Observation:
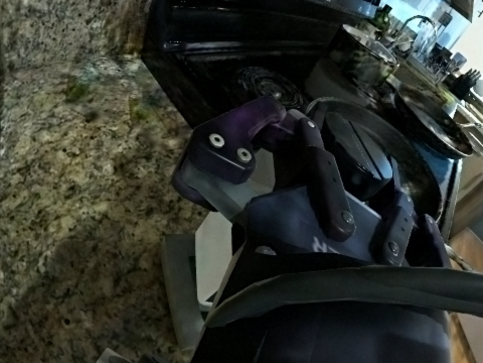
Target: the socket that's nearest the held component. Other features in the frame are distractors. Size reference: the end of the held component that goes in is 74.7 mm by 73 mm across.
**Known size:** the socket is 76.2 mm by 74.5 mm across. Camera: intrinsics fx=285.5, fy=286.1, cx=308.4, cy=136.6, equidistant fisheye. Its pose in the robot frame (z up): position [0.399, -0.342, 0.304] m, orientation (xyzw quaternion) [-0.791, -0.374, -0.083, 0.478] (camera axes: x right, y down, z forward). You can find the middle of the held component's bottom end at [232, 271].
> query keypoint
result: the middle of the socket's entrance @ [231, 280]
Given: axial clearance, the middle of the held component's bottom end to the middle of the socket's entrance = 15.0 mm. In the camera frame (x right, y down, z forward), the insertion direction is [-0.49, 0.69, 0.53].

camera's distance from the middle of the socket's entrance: 28.6 cm
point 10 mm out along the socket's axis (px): [234, 276]
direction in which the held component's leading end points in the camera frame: [-0.61, 0.70, 0.39]
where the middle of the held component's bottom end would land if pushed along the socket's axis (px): [227, 277]
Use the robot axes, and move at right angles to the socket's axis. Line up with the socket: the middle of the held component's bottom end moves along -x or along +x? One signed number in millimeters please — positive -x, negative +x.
-4.2
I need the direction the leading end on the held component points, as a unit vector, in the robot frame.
[-0.05, -0.18, -0.98]
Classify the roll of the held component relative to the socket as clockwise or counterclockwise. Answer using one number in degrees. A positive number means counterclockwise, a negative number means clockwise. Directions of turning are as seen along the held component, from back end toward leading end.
-11
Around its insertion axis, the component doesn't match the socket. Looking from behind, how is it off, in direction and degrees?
Clockwise by 11°
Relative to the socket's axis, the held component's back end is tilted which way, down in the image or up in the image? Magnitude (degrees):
7 degrees up
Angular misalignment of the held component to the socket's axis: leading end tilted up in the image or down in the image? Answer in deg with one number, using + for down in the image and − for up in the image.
7
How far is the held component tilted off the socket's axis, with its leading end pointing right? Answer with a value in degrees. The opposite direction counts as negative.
-8
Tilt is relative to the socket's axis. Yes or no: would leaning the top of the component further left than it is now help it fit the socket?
yes
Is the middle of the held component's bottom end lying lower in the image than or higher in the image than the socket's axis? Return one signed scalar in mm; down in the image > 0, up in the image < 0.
-2.1
